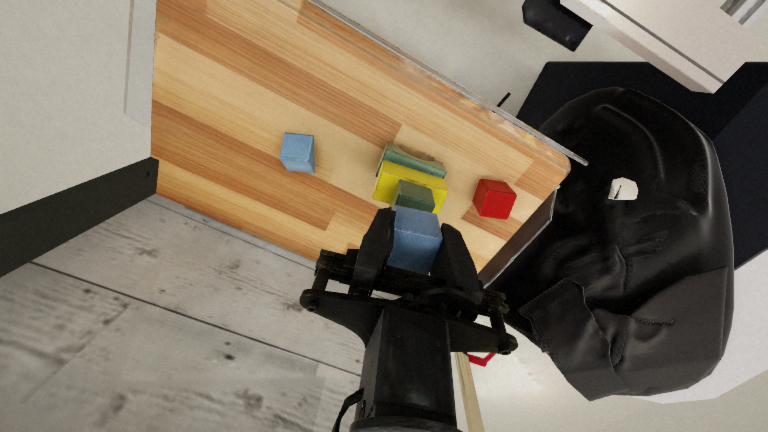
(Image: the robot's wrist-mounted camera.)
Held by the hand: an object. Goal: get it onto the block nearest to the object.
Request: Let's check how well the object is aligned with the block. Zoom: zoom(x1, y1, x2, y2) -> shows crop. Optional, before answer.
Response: zoom(360, 170, 470, 280)
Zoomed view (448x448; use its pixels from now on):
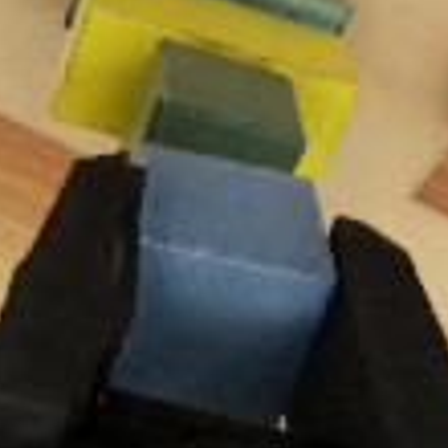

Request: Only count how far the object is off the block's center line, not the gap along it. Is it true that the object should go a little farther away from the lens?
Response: Yes

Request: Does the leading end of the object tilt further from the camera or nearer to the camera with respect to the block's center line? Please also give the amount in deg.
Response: 1° further

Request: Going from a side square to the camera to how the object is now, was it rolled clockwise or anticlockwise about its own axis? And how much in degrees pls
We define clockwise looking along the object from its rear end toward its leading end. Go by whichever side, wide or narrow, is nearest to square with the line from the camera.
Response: 18° clockwise

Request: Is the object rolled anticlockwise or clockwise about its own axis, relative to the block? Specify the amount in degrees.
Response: 5° anticlockwise

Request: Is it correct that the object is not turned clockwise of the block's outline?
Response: Yes
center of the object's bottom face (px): (206, 231)
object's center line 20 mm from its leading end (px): (209, 299)
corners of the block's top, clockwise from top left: (158, 94), (311, 141), (252, 269), (109, 227)
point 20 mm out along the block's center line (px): (211, 242)
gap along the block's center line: 23.3 mm
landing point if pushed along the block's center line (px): (201, 166)
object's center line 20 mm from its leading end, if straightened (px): (210, 300)
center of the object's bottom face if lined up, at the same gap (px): (212, 252)
